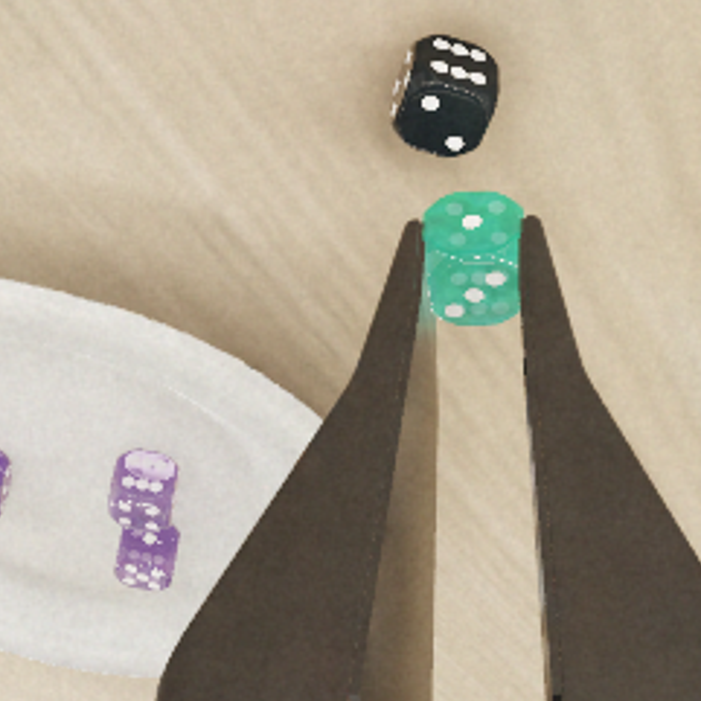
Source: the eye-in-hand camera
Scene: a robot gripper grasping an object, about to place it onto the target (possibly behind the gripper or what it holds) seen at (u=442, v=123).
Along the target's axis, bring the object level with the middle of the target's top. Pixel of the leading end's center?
(477, 147)
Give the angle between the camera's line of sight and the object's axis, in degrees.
43
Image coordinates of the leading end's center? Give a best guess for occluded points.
(476, 223)
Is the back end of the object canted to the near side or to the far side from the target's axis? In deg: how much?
1 degree to the far side
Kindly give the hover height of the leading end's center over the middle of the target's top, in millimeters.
17
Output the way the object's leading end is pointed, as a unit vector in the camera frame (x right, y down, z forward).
[0.06, -0.60, 0.79]
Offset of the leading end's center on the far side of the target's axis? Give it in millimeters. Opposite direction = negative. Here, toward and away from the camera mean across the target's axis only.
4
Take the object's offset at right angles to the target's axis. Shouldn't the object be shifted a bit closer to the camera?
Yes
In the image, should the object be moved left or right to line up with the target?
Left
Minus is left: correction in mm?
-5 mm
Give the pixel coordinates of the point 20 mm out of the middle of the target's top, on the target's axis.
(438, 212)
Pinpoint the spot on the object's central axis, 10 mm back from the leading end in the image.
(475, 273)
